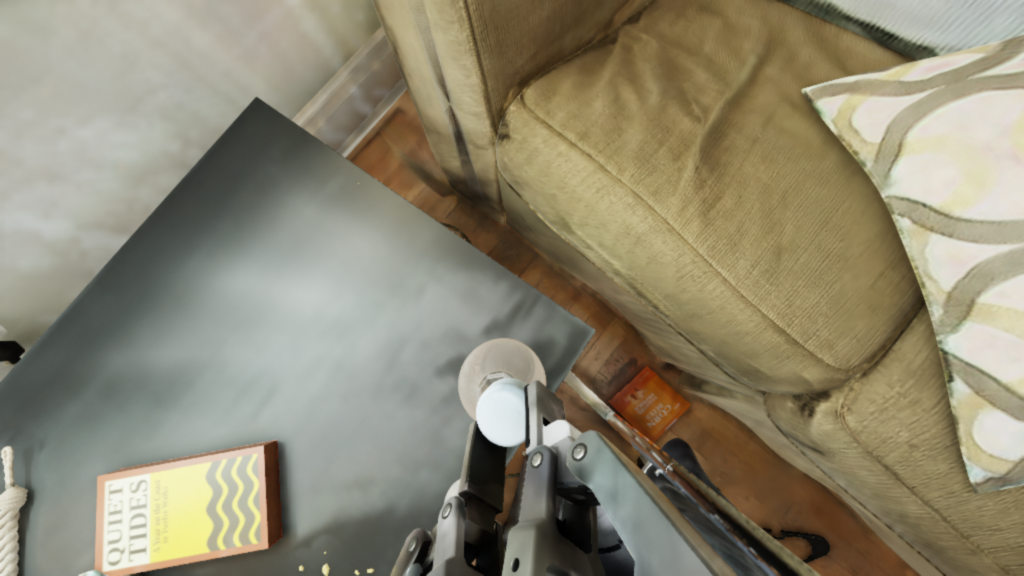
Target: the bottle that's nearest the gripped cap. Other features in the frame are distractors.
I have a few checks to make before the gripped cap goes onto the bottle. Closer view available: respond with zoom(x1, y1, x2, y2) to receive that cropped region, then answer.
zoom(430, 350, 570, 490)
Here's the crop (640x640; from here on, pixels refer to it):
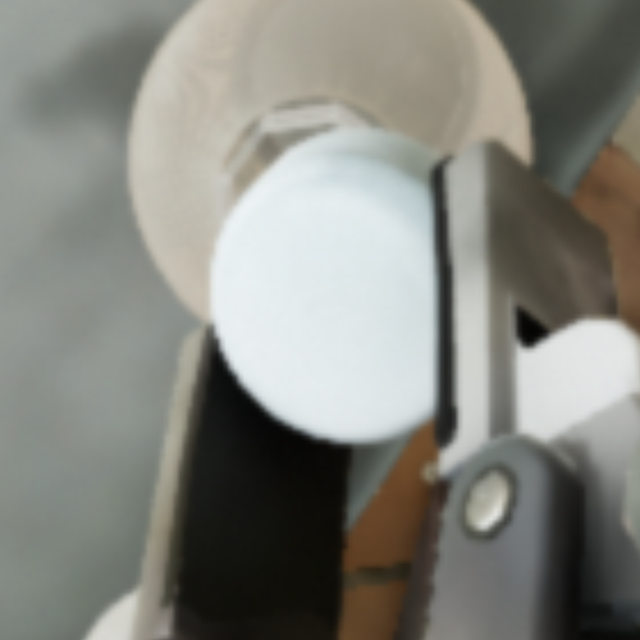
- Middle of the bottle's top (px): (311, 213)
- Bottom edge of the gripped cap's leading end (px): (369, 396)
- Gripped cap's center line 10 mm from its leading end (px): (349, 292)
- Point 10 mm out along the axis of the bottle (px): (305, 230)

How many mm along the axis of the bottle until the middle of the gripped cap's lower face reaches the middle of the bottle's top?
Can't tell exactly from nearly end-on: about 0 to 15 mm. A look from the side would settle it.
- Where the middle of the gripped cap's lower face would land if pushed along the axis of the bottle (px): (369, 240)
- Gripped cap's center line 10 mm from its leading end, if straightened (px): (363, 281)

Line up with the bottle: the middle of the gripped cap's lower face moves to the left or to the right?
Left

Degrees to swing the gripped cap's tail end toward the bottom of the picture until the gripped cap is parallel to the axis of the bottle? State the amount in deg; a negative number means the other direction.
-6

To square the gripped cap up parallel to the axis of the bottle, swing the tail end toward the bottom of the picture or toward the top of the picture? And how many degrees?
6° up

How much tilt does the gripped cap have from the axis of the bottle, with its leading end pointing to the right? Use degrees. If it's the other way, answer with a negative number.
9

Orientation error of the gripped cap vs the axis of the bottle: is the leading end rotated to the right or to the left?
Right

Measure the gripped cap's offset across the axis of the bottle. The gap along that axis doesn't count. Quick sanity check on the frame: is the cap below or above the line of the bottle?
Below
